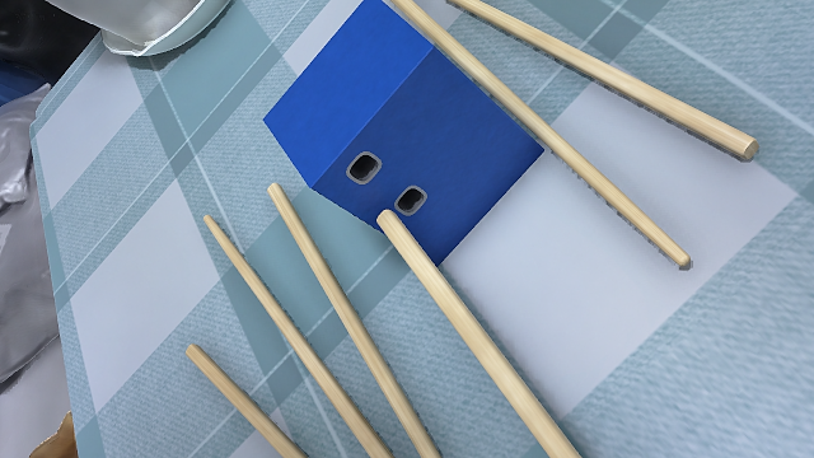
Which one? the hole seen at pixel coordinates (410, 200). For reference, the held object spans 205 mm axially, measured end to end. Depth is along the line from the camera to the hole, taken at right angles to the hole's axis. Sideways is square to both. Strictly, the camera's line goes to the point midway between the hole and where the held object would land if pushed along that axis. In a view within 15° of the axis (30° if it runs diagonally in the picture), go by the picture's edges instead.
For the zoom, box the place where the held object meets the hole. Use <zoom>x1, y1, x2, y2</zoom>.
<zoom>320, 150, 450, 280</zoom>
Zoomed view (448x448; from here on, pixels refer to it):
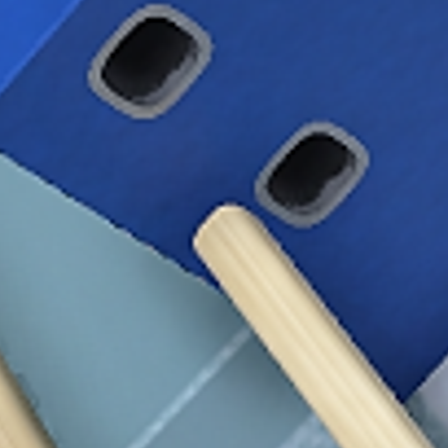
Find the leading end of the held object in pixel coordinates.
(224, 230)
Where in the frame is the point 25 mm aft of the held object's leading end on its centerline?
(364, 417)
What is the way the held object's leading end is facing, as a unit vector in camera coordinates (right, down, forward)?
[-0.44, -0.57, 0.70]
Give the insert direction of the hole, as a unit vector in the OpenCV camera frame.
[-0.44, -0.55, 0.71]
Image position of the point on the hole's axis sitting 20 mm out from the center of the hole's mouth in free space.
(426, 312)
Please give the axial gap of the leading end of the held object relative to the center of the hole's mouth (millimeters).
2.7 mm
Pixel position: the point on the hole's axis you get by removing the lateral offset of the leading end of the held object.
(326, 192)
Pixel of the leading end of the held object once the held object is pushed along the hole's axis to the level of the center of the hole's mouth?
(209, 212)
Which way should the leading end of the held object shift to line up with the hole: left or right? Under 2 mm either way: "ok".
Right
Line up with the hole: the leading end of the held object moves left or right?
Right
